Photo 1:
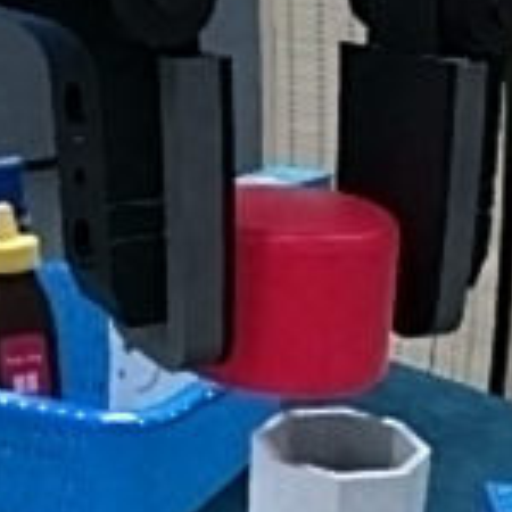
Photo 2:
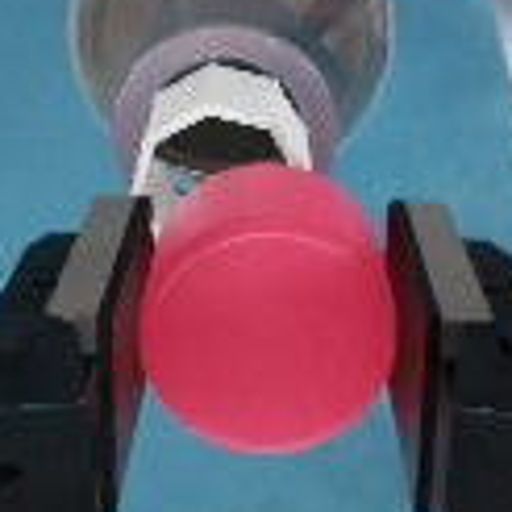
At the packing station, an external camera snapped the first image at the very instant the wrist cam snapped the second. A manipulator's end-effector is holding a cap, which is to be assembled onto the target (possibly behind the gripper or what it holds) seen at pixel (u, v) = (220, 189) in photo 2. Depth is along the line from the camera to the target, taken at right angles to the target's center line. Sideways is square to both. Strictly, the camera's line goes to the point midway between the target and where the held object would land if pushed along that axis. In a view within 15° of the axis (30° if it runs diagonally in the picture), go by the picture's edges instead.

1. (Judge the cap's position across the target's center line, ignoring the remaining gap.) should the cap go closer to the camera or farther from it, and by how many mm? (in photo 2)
closer to the camera, 7 mm

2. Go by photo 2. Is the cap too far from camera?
Yes

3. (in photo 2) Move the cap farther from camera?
No

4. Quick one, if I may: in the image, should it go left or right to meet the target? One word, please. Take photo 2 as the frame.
left

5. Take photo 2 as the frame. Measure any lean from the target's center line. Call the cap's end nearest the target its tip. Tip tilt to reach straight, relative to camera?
4° toward the camera.

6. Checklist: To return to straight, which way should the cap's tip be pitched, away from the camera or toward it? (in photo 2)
The tip should be pitched 4° toward the camera.

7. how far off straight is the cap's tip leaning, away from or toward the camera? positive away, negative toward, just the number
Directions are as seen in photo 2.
+4°
